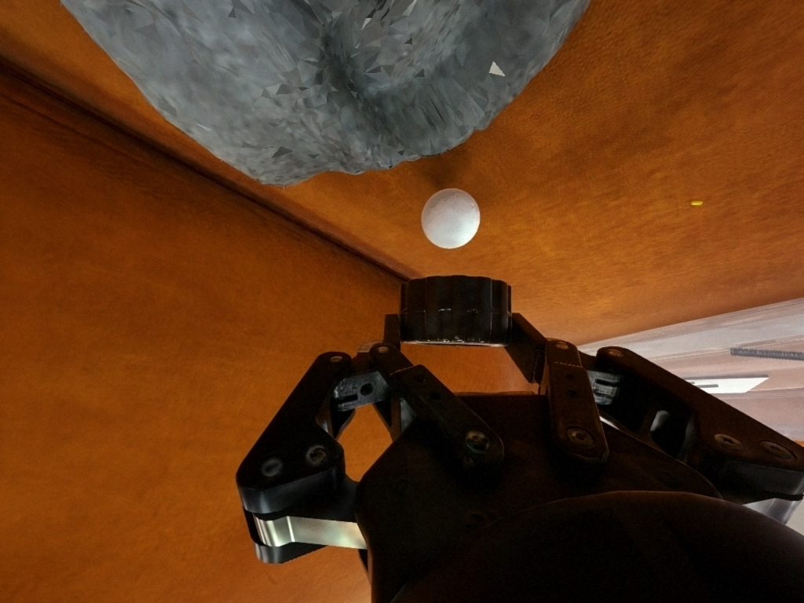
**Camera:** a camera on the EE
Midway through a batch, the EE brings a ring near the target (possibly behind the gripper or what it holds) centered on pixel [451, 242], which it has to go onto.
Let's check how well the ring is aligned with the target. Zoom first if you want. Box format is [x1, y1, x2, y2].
[370, 210, 570, 410]
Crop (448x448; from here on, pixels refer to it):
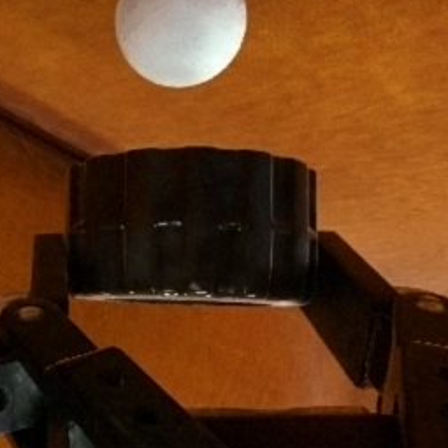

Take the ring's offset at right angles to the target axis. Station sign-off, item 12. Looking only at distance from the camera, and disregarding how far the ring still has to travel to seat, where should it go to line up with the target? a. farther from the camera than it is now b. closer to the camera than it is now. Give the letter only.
a

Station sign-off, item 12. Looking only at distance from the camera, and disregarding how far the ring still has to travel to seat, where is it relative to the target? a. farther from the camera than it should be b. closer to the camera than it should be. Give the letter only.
b

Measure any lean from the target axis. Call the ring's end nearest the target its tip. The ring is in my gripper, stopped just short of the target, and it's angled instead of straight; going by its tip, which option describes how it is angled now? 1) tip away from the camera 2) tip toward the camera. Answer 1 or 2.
2
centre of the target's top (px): (182, 73)
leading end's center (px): (186, 176)
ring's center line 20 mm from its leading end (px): (186, 255)
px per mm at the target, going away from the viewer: 2.2
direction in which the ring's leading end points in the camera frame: [0.04, -0.98, 0.17]
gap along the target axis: 3.36 cm
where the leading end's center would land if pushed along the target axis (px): (180, 67)
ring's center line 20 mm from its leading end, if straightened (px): (190, 249)
